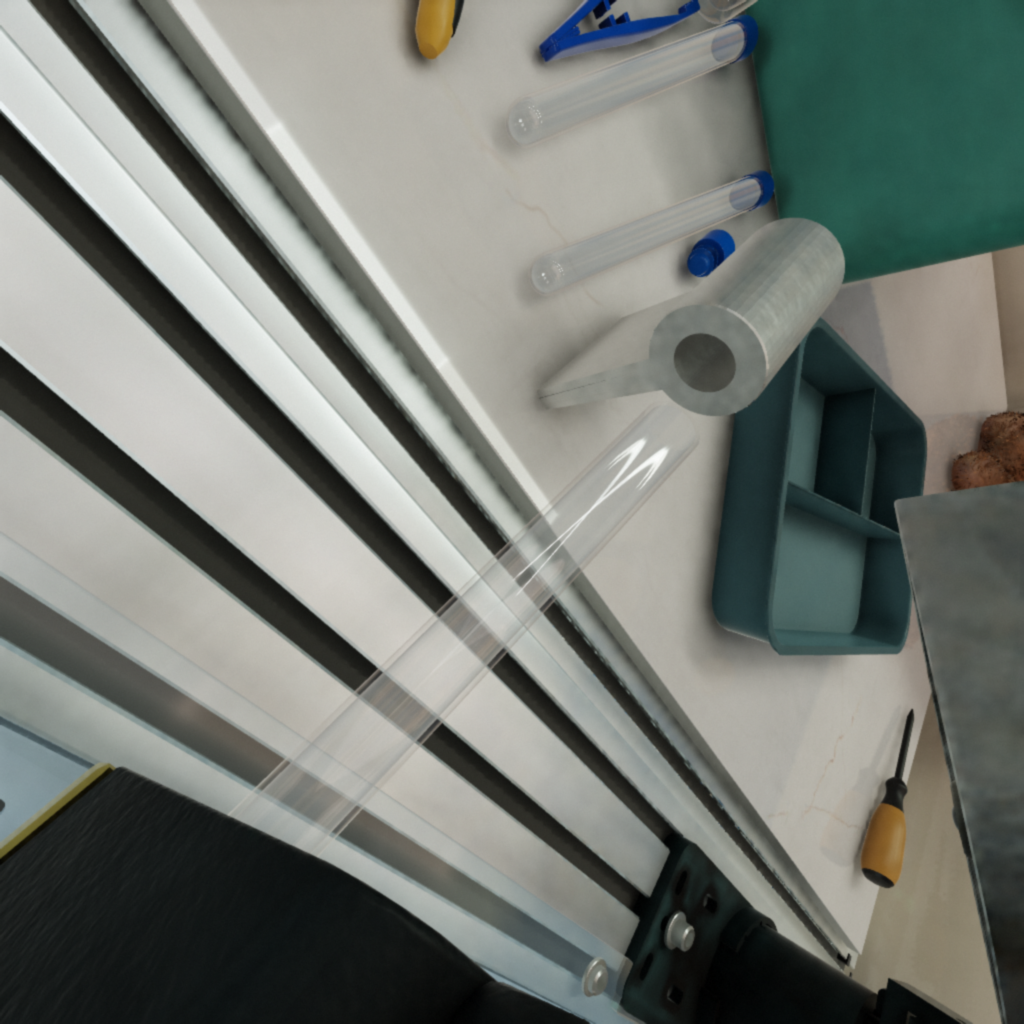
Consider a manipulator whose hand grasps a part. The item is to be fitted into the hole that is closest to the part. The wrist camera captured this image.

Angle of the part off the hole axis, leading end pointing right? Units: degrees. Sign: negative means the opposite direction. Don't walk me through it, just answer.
2

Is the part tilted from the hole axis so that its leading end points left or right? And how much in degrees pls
2° right

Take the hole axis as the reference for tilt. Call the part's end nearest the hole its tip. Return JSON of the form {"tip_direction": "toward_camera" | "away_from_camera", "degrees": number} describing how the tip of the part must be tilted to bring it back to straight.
{"tip_direction": "away_from_camera", "degrees": 5}

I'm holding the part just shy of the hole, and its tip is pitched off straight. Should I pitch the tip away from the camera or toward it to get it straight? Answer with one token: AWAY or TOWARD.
AWAY

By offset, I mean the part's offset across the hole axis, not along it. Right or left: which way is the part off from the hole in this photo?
It's off to the right.

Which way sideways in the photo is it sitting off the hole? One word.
right

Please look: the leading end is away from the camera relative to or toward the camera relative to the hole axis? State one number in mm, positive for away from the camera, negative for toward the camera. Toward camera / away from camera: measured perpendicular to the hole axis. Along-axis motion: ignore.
-2.0

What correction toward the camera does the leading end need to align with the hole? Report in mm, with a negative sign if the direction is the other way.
-2.0
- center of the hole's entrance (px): (703, 363)
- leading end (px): (671, 427)
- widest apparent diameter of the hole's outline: 65 px
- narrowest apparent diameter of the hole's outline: 56 px
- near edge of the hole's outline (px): (723, 341)
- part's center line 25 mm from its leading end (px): (603, 497)
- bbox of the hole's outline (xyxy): [673, 333, 735, 392]
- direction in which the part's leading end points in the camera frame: [0.67, -0.62, 0.41]
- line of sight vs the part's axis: 48°
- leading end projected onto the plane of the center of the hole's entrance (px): (722, 369)
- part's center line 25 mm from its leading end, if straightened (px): (611, 496)
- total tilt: 5°
